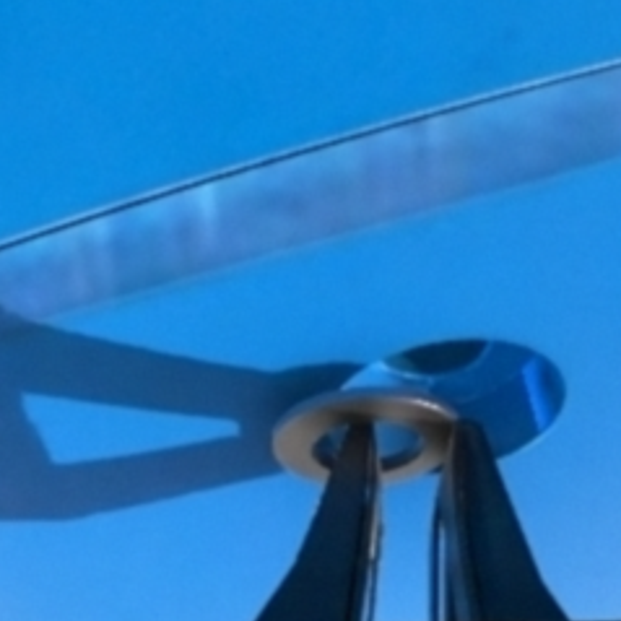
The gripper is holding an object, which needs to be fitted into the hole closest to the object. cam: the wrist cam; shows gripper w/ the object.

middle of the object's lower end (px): (366, 434)
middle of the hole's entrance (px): (447, 415)
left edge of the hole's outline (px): (328, 432)
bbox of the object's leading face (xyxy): [272, 384, 460, 474]
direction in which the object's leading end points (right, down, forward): [-0.14, -0.72, 0.68]
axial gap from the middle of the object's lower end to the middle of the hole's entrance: 4 mm
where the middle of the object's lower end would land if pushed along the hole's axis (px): (364, 415)

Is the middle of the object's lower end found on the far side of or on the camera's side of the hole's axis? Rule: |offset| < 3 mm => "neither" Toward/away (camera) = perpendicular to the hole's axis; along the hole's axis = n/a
camera's side

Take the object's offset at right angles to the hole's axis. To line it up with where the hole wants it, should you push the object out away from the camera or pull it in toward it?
Push out

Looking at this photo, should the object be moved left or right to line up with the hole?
It should be moved right.

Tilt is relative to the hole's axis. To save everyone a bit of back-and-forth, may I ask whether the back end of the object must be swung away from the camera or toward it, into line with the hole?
Toward

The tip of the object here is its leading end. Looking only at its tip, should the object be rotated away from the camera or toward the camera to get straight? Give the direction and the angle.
Away from the camera, 3°
